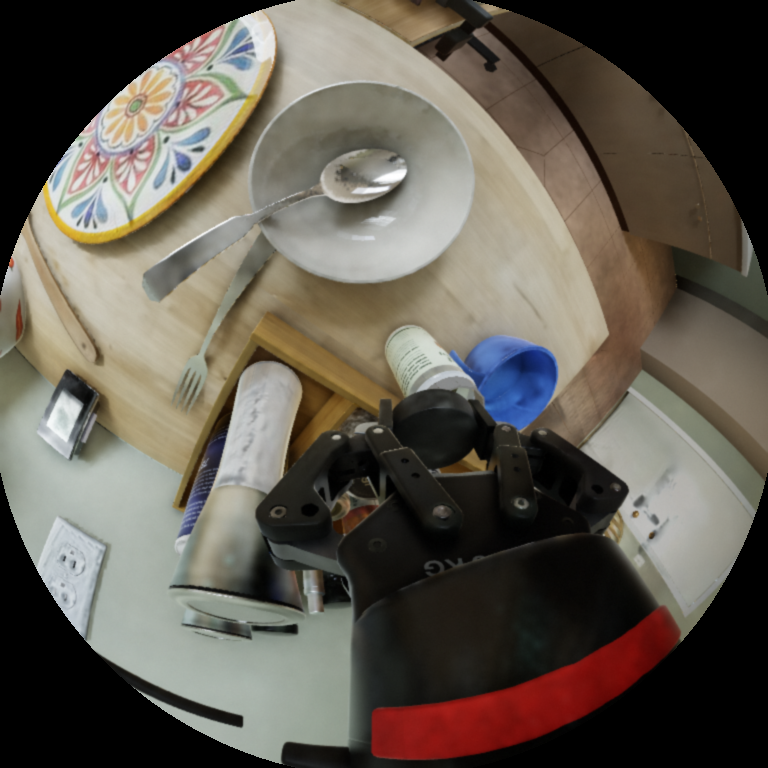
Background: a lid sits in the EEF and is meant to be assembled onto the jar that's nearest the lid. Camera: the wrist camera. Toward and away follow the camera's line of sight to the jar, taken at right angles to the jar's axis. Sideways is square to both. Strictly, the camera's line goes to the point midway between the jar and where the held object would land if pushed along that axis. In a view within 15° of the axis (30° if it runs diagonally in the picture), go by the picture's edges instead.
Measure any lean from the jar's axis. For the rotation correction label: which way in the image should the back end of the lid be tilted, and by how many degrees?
Right, 11.7°

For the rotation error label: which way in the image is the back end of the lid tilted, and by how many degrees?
Left, 11.7°

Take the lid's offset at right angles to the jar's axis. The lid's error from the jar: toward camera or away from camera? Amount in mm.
Toward camera, 10.6 mm.

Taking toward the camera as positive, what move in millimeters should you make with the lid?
-10.6 mm

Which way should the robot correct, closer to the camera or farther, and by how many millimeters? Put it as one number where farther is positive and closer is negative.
+10.6 mm

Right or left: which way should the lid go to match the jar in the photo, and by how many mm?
Right, 14.3 mm

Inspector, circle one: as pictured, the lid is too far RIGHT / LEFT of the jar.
Left
